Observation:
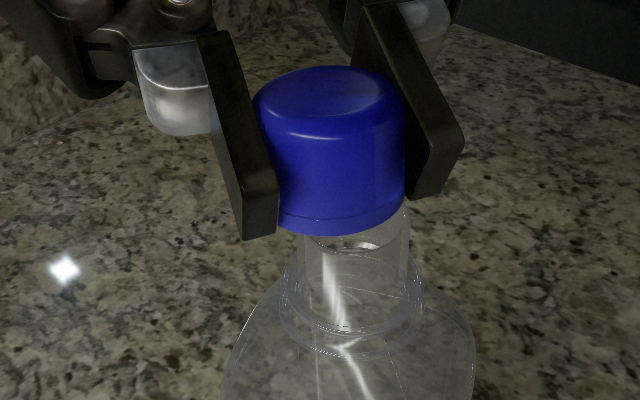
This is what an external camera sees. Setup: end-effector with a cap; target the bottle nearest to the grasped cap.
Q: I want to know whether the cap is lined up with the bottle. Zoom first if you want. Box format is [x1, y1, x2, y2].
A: [190, 60, 480, 350]
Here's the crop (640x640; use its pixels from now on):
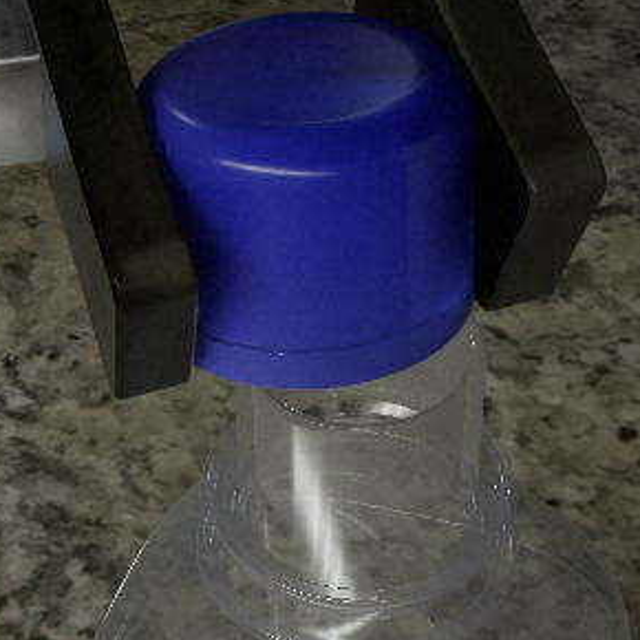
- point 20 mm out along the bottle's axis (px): (361, 181)

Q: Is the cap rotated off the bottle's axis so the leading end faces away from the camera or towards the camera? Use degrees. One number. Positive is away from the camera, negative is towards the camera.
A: -5

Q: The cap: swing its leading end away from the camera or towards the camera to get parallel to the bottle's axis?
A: away
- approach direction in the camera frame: [0.02, 0.78, 0.63]
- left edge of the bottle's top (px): (231, 348)
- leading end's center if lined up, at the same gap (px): (360, 284)
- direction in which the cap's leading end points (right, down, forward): [0.06, 0.82, 0.56]
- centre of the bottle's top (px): (359, 348)

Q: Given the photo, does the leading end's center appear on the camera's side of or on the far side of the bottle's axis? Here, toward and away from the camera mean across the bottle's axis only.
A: camera's side

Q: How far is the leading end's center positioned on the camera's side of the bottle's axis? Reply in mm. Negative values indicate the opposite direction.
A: +1

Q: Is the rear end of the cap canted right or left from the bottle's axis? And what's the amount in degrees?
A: 2° left

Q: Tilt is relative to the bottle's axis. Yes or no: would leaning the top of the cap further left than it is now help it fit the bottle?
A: no
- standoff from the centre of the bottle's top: 8 mm
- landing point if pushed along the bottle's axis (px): (312, 357)
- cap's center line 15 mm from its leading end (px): (304, 154)

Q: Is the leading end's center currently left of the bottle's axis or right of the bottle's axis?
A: left

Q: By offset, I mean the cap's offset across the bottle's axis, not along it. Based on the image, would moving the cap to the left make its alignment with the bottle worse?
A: Yes
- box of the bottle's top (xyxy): [233, 271, 485, 435]
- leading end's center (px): (311, 293)
